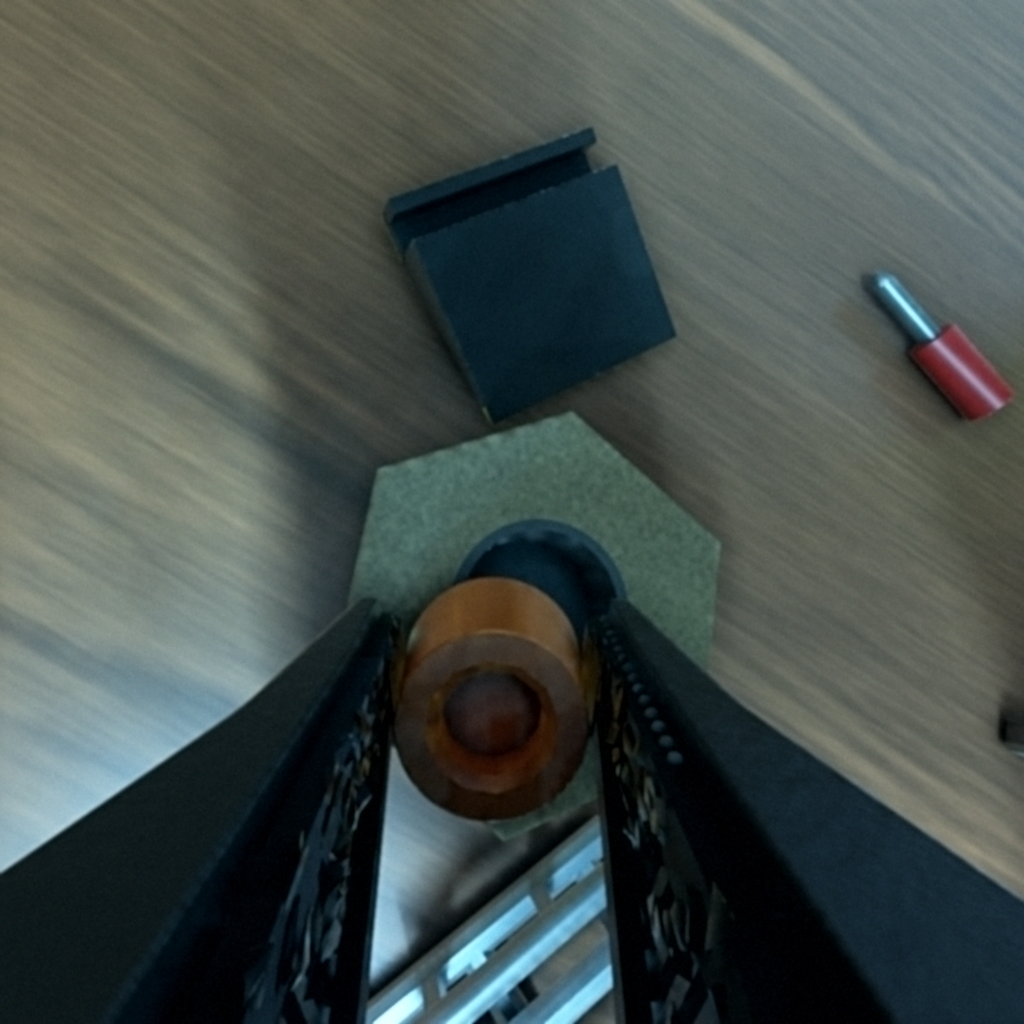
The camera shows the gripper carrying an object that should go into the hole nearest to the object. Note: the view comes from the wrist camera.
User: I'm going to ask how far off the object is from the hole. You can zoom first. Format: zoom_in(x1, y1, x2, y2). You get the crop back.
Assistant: zoom_in(260, 440, 720, 900)
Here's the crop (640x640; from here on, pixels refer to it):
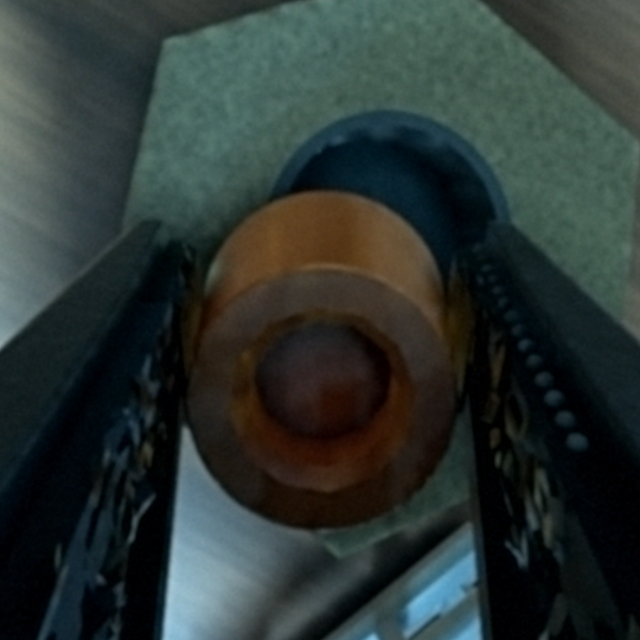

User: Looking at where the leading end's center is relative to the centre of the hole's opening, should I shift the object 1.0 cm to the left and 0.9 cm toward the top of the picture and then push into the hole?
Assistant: No. That move goes the wrong way. Tilt the object's rear end 9.5 degrees to the right and 13.1 degrees toward the top of the picture, pivoting on its leading end. Shift the object 1.0 cm to the right and 0.9 cm toward the top of the picture. Then guide it straight in.
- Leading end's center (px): x=324, y=310
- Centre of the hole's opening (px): x=391, y=237
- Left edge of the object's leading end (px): x=203, y=306
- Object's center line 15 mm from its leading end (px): x=323, y=351
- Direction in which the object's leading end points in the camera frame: [-0.03, -0.04, 1.00]
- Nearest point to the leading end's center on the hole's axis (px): x=404, y=235
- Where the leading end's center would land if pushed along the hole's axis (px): x=315, y=307
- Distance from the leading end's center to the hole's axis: 1.4 cm
